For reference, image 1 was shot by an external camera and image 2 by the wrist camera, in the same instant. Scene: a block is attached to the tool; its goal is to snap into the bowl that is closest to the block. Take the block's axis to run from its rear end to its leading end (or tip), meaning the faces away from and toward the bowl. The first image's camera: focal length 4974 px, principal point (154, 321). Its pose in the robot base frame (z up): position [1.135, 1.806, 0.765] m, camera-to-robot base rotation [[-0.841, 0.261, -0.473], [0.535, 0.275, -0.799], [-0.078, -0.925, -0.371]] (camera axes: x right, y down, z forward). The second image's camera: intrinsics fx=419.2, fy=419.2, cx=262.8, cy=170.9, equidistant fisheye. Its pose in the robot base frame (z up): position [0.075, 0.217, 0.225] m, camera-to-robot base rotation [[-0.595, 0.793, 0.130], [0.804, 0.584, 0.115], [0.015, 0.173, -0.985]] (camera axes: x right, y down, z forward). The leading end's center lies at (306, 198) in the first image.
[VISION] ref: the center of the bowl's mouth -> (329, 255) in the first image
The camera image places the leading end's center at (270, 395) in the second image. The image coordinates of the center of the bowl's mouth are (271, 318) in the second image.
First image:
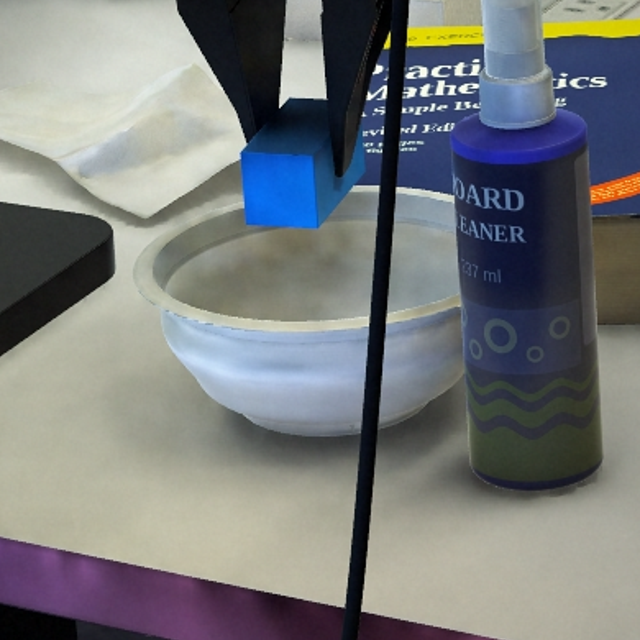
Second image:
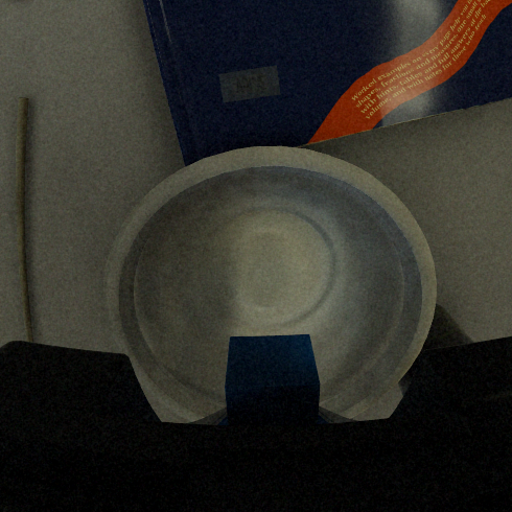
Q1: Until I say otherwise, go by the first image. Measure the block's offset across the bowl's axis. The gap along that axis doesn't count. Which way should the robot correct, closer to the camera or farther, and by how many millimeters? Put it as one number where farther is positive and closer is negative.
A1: +17.3 mm

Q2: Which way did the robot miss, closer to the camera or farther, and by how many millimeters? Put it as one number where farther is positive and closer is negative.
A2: -17.3 mm
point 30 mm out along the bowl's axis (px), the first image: (324, 184)
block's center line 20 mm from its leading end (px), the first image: (302, 150)
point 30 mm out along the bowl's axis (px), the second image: (273, 357)
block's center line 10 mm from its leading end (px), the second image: (271, 411)
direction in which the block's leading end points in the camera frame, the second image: [-0.02, -0.19, 0.98]
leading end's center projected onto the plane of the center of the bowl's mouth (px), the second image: (268, 352)
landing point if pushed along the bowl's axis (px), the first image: (311, 273)
